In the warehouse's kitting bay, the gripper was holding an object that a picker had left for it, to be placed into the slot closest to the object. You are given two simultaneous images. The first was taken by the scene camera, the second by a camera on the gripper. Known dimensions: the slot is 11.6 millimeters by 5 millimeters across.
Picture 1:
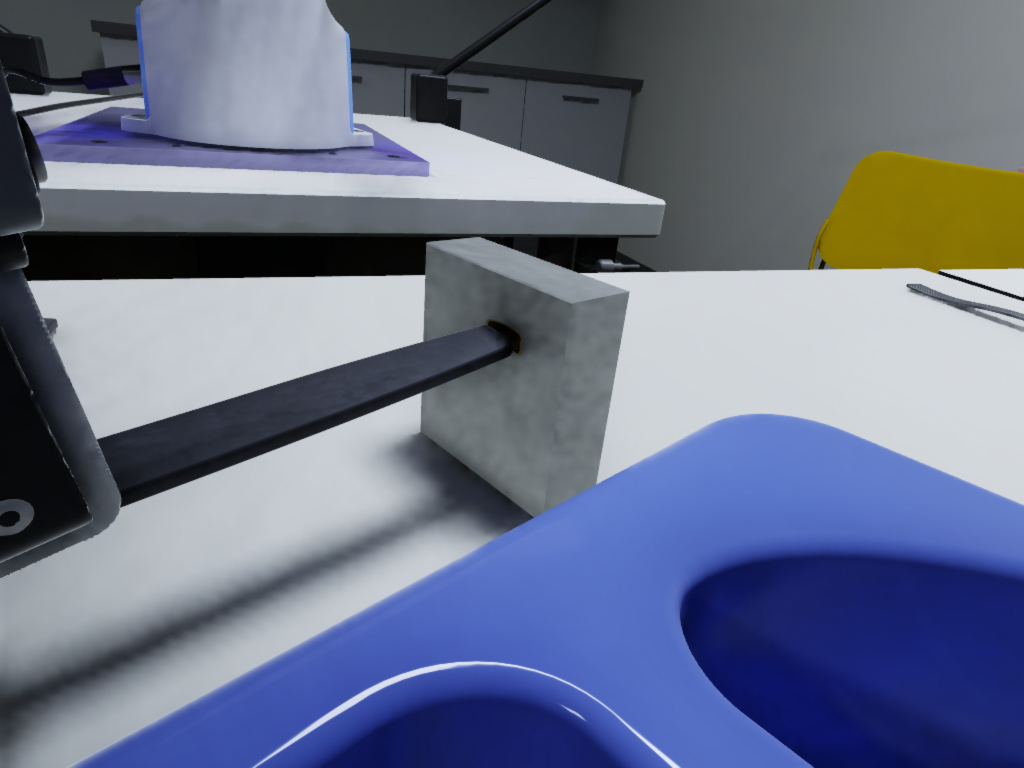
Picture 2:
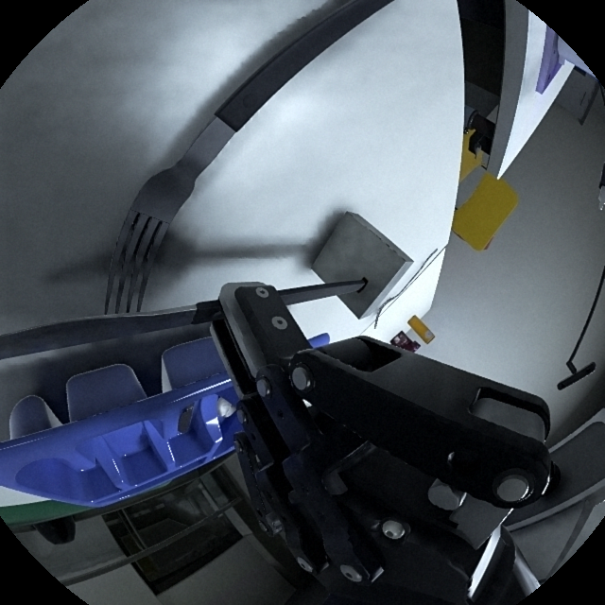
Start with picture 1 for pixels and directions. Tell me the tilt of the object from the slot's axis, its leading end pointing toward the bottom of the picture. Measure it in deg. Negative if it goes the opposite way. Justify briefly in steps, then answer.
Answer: Leading end at [501, 338]
50 mm back along its center line: [297, 405]
If it were straight, that would be at [289, 387]
The difference has a component of 20.0 px toward the bottom of the picture
At about 5.58 px/mm, that's 20.0 / 5.58 = 3.6 mm
Its tail end leans asin(3.6 / 50) = 4° that way, so its leading end points toward the top of the picture
So: -4

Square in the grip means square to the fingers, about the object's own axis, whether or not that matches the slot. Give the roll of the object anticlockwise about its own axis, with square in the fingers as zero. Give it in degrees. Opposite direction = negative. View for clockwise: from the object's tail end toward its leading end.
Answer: -13

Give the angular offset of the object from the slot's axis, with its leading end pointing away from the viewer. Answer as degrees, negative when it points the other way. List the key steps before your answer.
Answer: If it were straight, the object would be seen about 52° from end-on
It's seen about 50° from end-on
Its tail end leans 52 - 50 = 2° toward the viewer, so its leading end points away from the viewer
So: 2

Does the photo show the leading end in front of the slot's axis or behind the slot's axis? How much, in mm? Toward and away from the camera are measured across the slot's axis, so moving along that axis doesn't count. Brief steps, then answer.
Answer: Picture 1: leading end at [501, 338], slot at [503, 335]
Picture 2: leading end at [360, 285], slot at [361, 285]
Let g be the gap along the axis, d the offset away from picture 1's camera, and s the offset downward in picture 1
s ≈ 0.5 mm
In picture 1 it looks 0.6 mm out along the axis: 0.78 g + 0.62 d = 0.6
In picture 2 it looks -0.1 mm across the axis (down is positive): -0.91 d - 0.41 s = -0.1
Solving: g = 0.9 mm, d = -0.1 mm
So: 0.1 mm in front

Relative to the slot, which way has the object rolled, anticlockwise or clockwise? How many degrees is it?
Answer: 13 deg clockwise

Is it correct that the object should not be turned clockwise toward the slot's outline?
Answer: Yes

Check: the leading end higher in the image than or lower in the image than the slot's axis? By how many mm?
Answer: 0.5 mm lower
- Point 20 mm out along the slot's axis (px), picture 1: [431, 351]
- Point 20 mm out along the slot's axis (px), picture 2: [346, 288]
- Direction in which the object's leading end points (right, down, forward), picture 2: [0.71, -0.14, 0.69]
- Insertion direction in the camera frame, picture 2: [0.66, -0.14, 0.74]
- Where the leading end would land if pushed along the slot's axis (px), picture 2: [360, 285]
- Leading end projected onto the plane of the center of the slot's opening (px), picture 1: [504, 337]

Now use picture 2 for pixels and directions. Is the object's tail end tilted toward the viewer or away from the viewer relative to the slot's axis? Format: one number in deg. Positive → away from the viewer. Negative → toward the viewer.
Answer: 4

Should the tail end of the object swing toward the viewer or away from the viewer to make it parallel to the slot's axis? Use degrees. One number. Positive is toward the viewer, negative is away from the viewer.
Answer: 4
